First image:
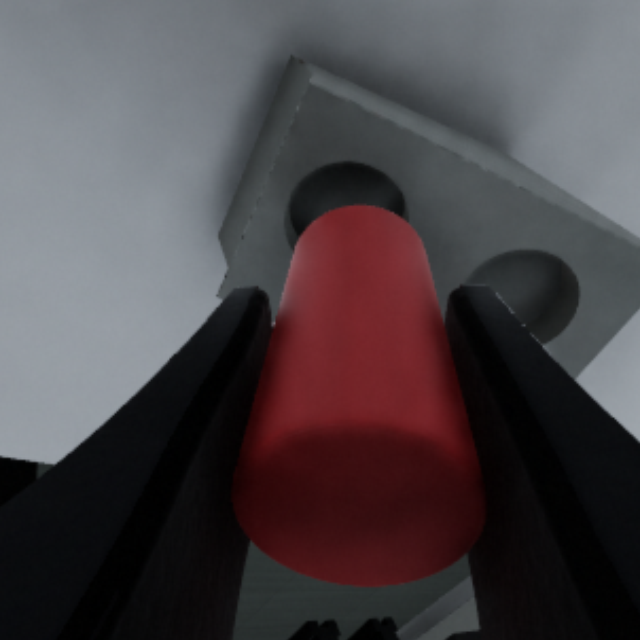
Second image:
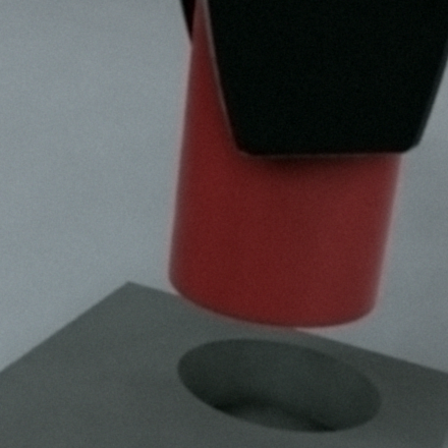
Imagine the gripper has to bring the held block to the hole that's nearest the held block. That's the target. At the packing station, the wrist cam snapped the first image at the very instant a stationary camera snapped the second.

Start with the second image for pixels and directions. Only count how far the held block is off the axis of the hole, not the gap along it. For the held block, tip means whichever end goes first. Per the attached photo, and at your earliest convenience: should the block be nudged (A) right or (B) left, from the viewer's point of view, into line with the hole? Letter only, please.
A
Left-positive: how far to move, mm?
-3.4 mm
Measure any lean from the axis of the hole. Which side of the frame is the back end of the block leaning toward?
Left
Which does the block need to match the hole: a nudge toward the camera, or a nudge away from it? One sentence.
It needs a nudge away from the camera.
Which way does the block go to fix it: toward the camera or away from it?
Away from the camera, 3.7 mm.
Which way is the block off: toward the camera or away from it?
Toward the camera, 3.7 mm.
